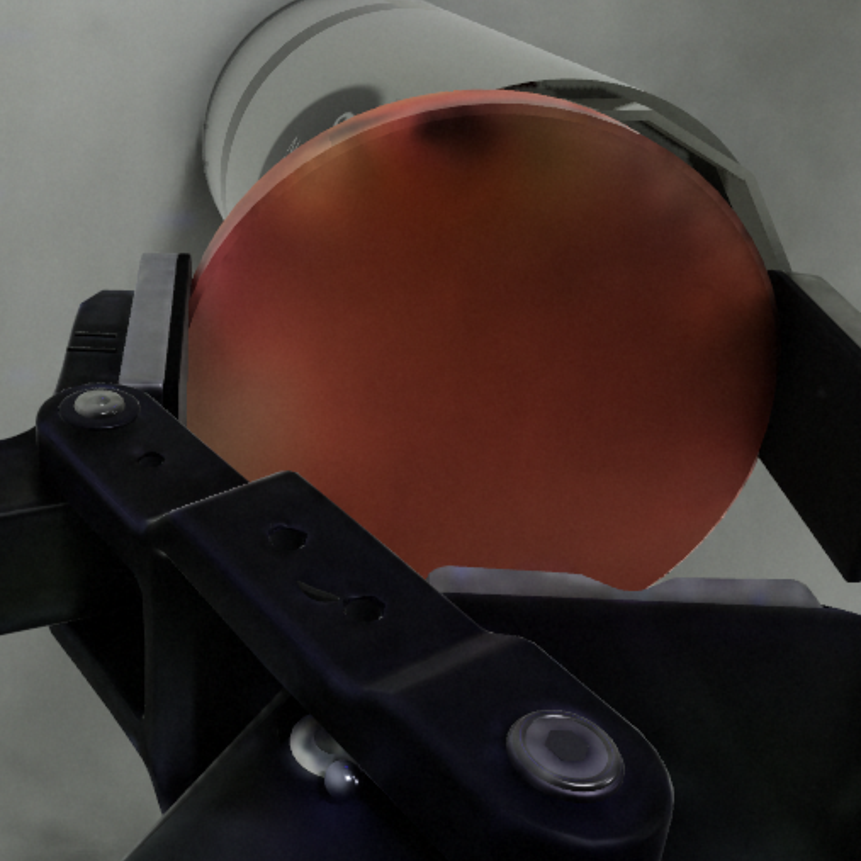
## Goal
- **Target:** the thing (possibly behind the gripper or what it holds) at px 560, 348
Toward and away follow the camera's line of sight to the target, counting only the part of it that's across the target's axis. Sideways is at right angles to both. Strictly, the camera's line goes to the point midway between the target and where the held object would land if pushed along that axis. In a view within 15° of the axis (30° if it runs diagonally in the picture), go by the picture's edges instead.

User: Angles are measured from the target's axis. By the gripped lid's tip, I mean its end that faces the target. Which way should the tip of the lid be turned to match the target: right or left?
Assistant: Left
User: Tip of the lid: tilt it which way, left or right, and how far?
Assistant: 6° to the left
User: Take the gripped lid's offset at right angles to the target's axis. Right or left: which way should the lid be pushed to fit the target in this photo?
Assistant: It should be pushed to the right.
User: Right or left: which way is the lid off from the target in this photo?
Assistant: It's off to the left.
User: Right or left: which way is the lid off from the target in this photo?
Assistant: It's off to the left.
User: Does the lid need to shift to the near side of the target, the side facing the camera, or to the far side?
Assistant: far
